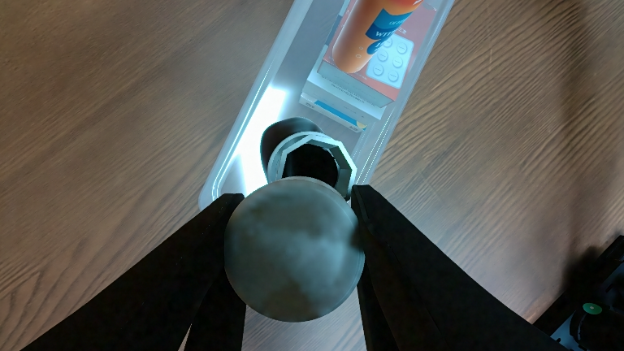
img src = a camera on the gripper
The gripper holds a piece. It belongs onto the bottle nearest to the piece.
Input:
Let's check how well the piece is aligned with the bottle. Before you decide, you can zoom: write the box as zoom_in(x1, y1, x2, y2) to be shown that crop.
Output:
zoom_in(160, 91, 420, 351)
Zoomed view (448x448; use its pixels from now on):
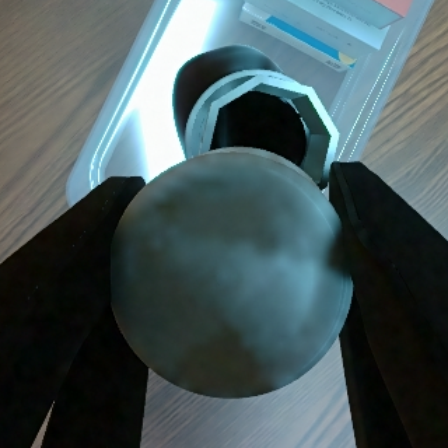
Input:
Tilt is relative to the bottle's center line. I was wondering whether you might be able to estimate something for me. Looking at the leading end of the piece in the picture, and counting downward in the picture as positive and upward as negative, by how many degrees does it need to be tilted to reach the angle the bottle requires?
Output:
-2°
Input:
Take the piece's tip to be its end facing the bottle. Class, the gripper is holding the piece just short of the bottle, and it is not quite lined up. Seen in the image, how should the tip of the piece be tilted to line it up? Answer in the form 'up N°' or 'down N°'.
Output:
up 2°
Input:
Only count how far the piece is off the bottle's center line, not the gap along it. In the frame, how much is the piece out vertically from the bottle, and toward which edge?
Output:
14.6 mm, toward the bottom edge
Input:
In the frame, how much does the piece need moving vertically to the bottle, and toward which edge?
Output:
14.6 mm, toward the top edge
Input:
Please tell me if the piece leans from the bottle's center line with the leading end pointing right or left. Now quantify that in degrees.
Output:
right, 10 degrees
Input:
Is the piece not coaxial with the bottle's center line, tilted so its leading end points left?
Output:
no
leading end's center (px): (239, 243)
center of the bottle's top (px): (271, 146)
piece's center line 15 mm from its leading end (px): (229, 276)
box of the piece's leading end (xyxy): [142, 146, 335, 339]
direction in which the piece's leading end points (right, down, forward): [0.02, -0.01, 1.00]
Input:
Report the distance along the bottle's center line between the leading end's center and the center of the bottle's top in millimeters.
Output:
Can't tell exactly from nearly end-on: about 0 to 11 mm. A look from the side would settle it.
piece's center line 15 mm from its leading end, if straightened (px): (252, 281)
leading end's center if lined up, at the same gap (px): (278, 148)
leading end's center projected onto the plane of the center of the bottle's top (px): (235, 232)
